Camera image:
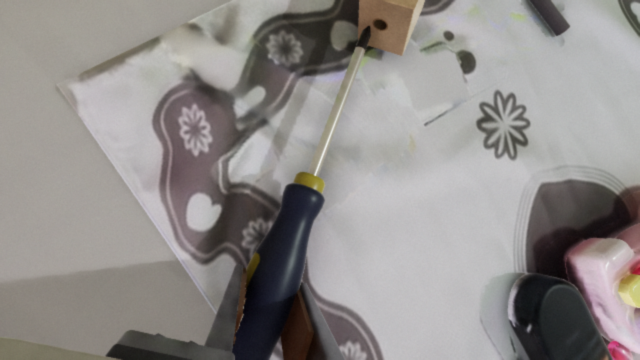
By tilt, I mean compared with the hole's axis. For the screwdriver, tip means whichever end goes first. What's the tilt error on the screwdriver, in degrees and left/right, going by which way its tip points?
3.0° left
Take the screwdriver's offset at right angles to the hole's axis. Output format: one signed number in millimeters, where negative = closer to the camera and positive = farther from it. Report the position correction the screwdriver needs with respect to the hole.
-3
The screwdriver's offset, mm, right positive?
-6 mm
